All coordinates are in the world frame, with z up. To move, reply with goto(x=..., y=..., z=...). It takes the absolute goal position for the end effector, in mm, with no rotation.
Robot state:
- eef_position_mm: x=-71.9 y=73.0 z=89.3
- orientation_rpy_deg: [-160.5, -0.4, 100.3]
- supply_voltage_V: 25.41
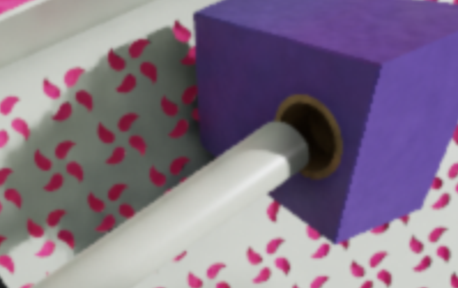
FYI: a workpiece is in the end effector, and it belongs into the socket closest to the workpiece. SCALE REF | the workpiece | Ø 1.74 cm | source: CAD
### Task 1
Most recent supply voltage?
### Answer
25.41 V
